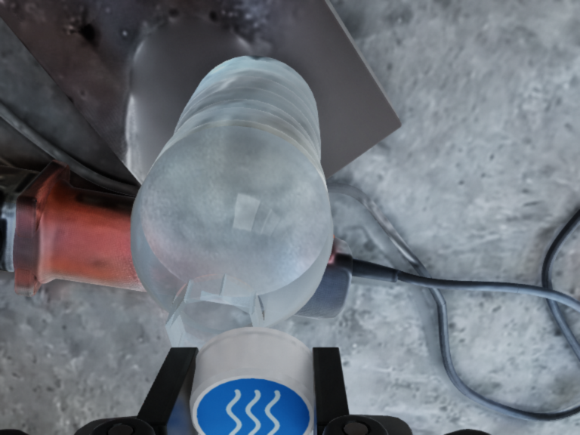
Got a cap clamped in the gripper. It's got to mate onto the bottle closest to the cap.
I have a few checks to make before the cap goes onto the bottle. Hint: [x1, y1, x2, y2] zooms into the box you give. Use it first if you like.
[110, 125, 420, 435]
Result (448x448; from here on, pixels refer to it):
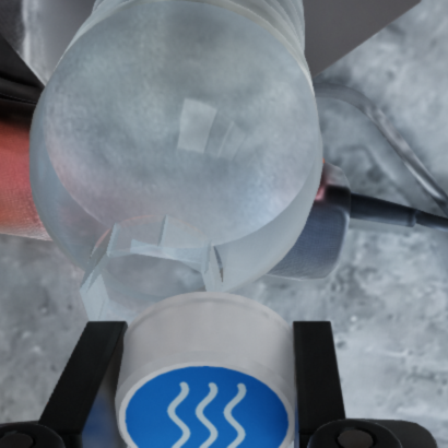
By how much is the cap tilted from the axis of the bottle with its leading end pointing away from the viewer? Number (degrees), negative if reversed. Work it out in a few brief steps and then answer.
If it were straight, the cap would be seen about 39° from end-on
It's seen about 47° from end-on
Its rear end leans 47 - 39 = 8° away from the viewer, so its leading end points toward the viewer
Answer: -8
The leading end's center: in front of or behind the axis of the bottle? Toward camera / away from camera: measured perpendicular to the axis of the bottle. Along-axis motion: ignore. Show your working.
Leading end at (210, 358), bottle at (150, 302)
Gap along the axis ≈ 11.4 mm
Pushed straight on, it lands at (214, 318)
Its miss has a component of 8.0 px away from the viewer
Scale that way ≈ 4.41 px/mm
Offset = 8.0 / 4.41 = 1.8 mm
Answer: behind
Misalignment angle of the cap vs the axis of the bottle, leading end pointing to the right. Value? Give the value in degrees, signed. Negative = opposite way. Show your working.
Leading end at (210, 358)
10 mm back along its center line: (207, 403)
If it were straight, that would be at (207, 397)
The difference has a component of 1.0 px to the right
At about 6.02 px/mm, that's 1.0 / 6.02 = 0.2 mm
Its rear end leans asin(0.2 / 10) = 1° that way, so its leading end points to the left
Answer: -1
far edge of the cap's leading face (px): (200, 418)
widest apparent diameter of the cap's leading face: 180 px
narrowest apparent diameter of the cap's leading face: 126 px
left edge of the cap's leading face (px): (120, 348)
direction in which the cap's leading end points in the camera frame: [0.01, -0.54, 0.84]
